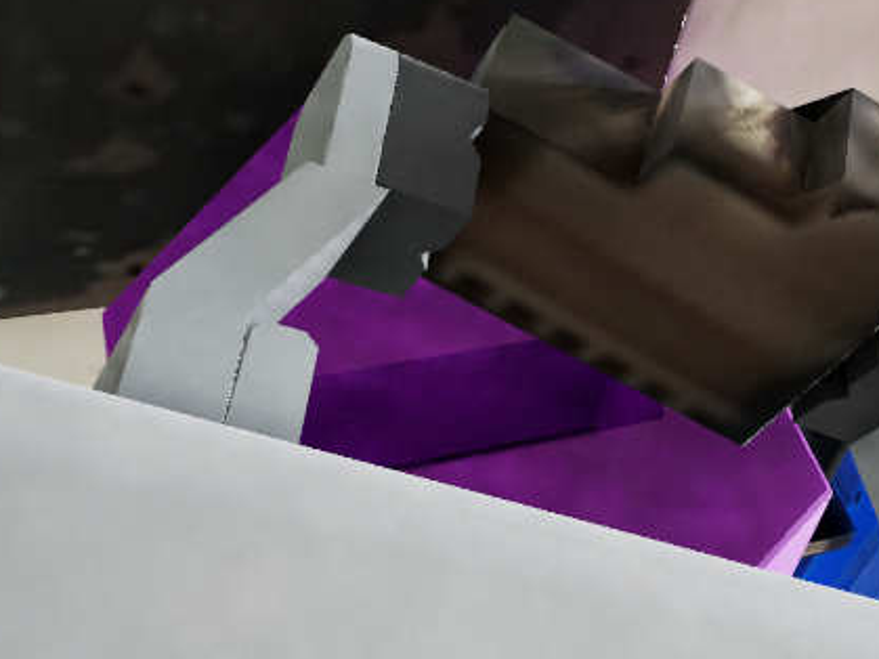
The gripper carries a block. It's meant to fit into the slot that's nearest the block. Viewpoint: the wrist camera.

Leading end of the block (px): (578, 308)
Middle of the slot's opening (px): (472, 401)
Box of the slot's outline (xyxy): [267, 324, 667, 492]
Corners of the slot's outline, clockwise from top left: (267, 384), (624, 324), (667, 417), (294, 492)
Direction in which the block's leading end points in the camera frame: [-0.52, 0.60, 0.61]
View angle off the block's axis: 46.5°
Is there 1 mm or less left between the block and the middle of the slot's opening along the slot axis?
No
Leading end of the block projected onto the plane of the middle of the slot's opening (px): (542, 454)
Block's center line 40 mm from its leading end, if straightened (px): (644, 41)
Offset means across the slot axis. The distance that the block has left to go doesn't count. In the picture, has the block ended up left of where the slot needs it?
No
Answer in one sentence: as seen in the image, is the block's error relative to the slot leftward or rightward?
Its error is rightward.
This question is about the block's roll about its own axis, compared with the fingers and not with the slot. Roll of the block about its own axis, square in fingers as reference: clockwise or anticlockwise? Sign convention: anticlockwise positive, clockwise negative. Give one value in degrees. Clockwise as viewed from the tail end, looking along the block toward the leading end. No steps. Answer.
-12.7
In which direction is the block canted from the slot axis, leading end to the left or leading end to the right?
Left
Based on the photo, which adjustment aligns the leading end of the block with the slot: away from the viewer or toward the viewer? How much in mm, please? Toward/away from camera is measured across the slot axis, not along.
Away, 6.3 mm
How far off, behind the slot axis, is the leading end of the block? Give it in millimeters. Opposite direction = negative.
-6.3
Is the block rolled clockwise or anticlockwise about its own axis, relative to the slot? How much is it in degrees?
Clockwise, 31.6°
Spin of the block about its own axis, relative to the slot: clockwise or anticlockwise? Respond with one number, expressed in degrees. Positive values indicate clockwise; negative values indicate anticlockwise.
31.6
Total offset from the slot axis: 12.2 mm
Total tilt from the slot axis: 18.9°
